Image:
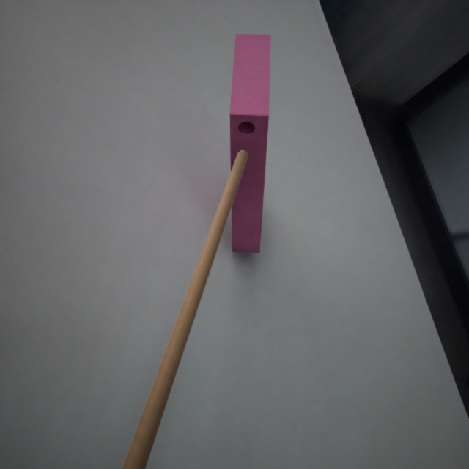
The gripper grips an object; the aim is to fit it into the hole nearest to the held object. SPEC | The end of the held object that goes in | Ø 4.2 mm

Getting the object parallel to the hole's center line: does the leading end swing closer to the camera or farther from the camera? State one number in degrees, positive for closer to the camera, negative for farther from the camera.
-4

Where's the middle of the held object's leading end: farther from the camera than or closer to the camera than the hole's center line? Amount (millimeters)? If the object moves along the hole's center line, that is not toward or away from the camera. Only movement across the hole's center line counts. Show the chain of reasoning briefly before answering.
Leading end at (243, 151), hole at (246, 127)
Gap along the axis ≈ 6.7 mm
Pushed straight in, it lands at (244, 137)
Its miss has a component of 9.9 px farther from the camera
Scale that way ≈ 1.99 px/mm
Offset = 9.9 / 1.99 = 5.0 mm
Answer: farther, 5.0 mm

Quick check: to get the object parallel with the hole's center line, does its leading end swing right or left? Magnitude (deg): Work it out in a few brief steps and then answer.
Leading end at (243, 151)
50 mm back along its center line: (200, 276)
If it were straight, that would be at (236, 277)
The difference has a component of 36.9 px left
At about 3.3 px/mm, that's 36.9 / 3.3 = 11.2 mm
Its rear end leans asin(11.2 / 50) = 13° that way, so its leading end points right
Answer: left, 13 deg
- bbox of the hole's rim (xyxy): [238, 121, 255, 133]
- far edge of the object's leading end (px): (243, 155)
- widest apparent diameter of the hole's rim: 17 px
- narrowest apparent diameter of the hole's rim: 12 px
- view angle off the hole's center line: 46 deg
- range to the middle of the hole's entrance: 19.5 cm
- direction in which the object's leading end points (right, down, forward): [0.27, -0.84, 0.48]
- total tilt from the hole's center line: 13 deg
